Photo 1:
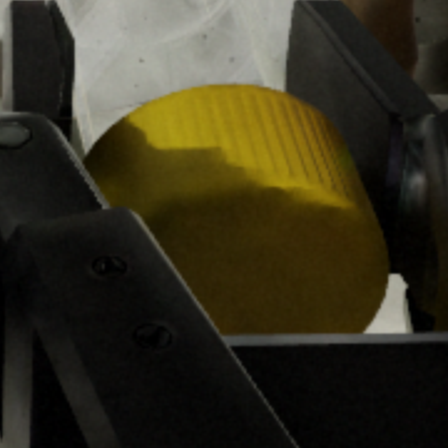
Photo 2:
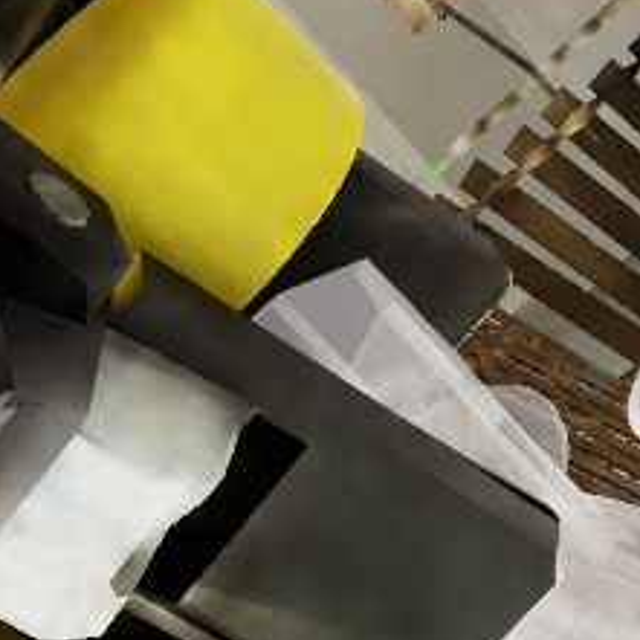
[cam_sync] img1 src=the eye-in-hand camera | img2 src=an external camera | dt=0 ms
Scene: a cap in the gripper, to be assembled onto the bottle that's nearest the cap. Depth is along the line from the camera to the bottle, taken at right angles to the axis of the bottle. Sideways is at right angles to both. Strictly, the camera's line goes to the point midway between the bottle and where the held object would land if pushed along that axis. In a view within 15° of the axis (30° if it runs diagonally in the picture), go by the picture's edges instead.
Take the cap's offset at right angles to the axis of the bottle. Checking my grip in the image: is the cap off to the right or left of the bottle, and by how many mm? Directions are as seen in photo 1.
Right, 0.8 mm
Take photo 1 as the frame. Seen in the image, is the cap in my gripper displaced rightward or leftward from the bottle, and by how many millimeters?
Rightward, 0.8 mm
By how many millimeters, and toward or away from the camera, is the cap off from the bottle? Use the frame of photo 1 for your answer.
4.5 mm away from the camera.
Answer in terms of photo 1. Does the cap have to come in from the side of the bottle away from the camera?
Yes
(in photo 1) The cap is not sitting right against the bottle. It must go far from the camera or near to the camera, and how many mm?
Near to the camera, by 4.5 mm.
